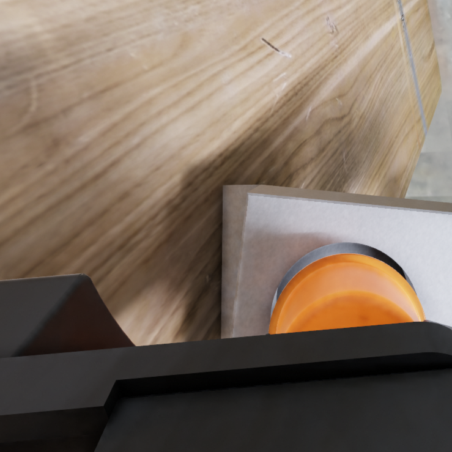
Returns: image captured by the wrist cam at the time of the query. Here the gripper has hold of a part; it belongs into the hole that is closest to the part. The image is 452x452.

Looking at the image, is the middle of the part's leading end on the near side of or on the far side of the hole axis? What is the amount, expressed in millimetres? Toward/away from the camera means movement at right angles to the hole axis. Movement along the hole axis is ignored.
0.3 mm to the near side

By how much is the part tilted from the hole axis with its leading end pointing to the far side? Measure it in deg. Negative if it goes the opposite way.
7

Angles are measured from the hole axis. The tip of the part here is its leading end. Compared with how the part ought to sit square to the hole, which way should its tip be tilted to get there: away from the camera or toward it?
Toward it

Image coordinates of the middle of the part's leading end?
(348, 336)

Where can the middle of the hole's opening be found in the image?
(345, 319)

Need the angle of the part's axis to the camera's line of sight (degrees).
17

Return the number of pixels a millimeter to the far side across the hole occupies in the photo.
2.4

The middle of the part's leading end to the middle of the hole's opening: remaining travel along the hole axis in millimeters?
16.4 mm

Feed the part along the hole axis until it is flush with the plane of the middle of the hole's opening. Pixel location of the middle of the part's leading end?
(345, 318)
